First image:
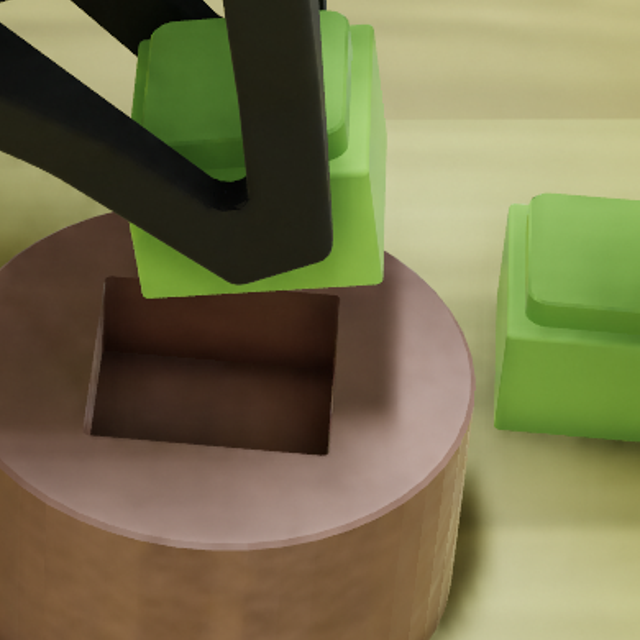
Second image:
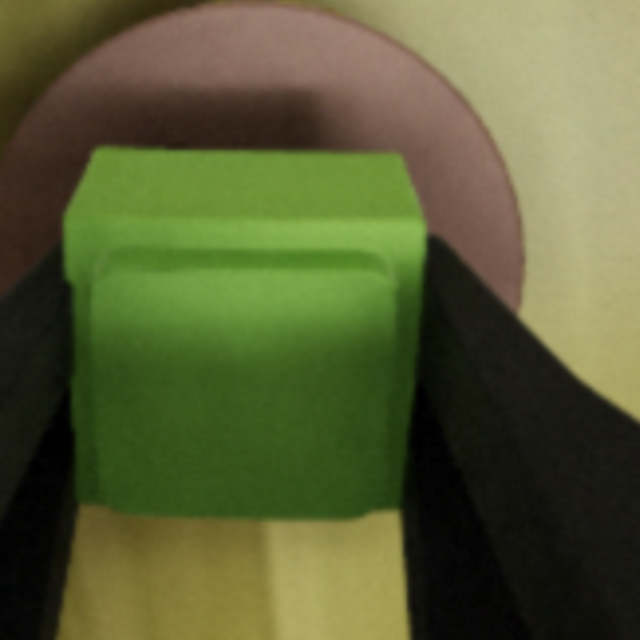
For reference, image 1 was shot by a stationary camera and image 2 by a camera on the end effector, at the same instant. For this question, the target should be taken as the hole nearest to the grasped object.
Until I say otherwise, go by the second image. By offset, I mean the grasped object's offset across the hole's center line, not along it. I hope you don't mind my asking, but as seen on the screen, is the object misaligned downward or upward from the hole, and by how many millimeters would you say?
Upward, 5.8 mm
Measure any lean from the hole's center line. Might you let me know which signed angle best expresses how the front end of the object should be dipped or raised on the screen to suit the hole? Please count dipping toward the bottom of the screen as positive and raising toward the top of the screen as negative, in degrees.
+10°
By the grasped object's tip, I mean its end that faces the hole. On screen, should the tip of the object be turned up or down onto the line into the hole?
down
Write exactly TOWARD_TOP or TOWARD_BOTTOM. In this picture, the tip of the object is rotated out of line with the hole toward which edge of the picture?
TOWARD_TOP
